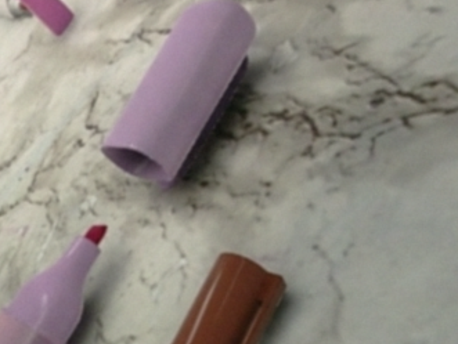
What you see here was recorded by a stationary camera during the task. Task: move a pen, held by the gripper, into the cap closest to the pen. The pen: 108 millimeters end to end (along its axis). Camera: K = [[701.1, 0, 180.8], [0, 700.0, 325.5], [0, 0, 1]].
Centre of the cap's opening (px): (135, 163)
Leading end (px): (102, 224)
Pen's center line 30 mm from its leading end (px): (35, 325)
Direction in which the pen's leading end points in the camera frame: [0.53, -0.84, 0.14]
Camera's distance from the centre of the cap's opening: 17.6 cm
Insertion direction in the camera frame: [0.49, -0.87, 0.11]
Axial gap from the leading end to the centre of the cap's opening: 16.1 mm
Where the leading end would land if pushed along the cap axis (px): (135, 169)
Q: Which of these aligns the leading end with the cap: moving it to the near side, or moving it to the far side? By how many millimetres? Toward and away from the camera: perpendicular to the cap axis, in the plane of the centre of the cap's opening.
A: Near side, 4.7 mm
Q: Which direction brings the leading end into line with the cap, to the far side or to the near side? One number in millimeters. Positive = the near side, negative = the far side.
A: 4.7
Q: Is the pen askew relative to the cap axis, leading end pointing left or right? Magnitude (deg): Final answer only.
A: Right, 2.9 degrees
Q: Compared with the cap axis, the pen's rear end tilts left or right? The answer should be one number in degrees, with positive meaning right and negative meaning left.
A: -2.9
